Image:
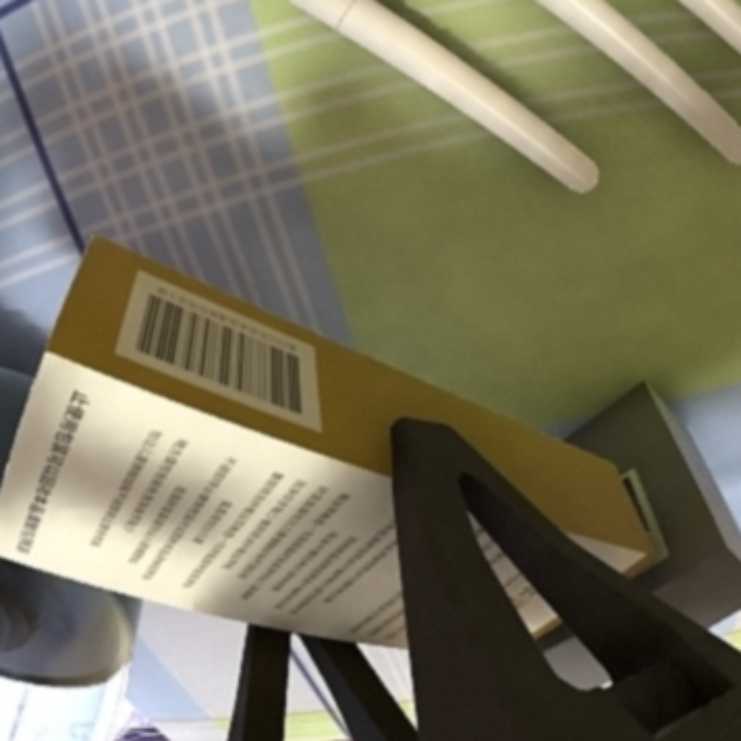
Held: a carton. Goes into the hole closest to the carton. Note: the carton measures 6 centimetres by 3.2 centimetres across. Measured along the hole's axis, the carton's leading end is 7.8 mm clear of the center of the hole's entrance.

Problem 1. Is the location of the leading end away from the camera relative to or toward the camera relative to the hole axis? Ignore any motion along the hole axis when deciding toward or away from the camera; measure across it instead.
toward
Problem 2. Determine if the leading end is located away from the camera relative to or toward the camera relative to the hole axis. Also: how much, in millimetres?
toward, 6.8 mm
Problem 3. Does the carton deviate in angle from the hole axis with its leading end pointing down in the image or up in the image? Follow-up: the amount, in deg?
up, 14°
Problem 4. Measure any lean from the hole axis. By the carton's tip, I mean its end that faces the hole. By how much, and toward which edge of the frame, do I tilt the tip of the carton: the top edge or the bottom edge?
14° toward the bottom edge
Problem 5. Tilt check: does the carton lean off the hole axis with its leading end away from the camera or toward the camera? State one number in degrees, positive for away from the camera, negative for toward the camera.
5
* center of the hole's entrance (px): [560, 566]
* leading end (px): [557, 567]
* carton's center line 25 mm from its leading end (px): [495, 552]
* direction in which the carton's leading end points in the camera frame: [0.78, 0.36, 0.51]
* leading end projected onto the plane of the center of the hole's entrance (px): [572, 577]
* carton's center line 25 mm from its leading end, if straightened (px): [502, 529]
